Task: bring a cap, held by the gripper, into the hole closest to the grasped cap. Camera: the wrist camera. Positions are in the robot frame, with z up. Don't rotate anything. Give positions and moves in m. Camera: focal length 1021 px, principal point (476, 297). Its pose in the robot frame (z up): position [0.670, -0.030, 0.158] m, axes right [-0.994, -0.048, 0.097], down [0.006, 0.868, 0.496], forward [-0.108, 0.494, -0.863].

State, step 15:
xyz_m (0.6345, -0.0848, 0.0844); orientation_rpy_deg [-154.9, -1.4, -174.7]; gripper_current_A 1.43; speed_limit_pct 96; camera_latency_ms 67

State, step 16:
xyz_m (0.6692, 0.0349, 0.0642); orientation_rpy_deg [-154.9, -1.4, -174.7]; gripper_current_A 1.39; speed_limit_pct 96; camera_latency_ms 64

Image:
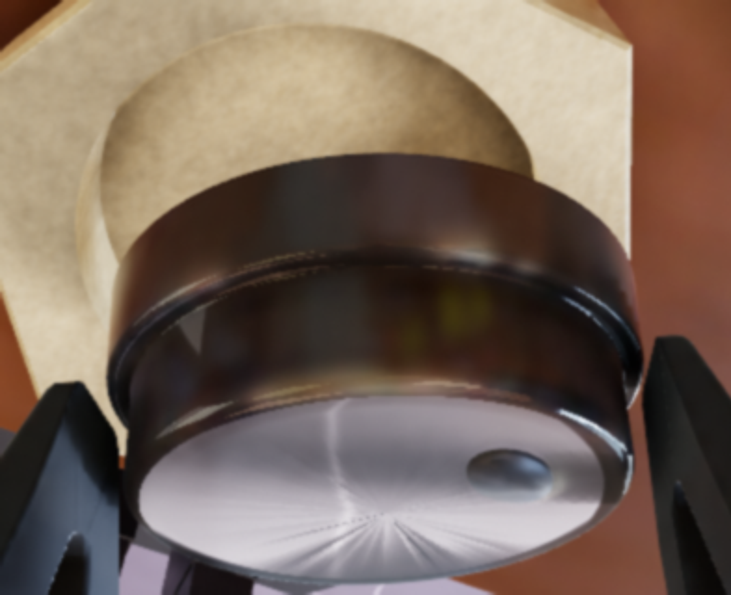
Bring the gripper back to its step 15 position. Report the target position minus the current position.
(-0.0347, -0.1197, 0.0202)
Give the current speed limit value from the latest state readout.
96%
